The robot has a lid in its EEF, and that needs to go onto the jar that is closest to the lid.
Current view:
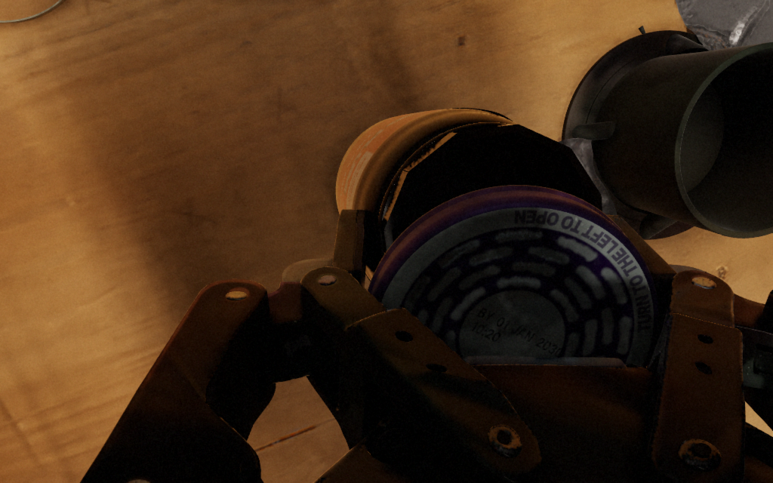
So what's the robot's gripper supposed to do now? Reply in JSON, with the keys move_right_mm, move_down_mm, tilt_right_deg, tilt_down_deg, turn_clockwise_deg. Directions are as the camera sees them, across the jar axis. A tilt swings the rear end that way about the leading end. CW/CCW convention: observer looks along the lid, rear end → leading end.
{"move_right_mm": 3.8, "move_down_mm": -16.0, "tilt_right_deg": 7, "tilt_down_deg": -8, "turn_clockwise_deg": 0}

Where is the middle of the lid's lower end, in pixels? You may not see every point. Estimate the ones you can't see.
[504, 321]

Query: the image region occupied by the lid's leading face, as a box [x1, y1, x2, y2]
[363, 185, 645, 435]

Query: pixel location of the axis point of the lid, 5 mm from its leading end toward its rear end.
[509, 332]

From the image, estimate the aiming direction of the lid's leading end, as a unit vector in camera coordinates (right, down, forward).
[-0.02, -0.35, 0.94]

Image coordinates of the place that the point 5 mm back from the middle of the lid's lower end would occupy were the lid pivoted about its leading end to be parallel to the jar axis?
[512, 329]

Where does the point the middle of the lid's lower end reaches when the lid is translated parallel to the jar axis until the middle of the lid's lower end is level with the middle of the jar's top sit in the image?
[482, 300]
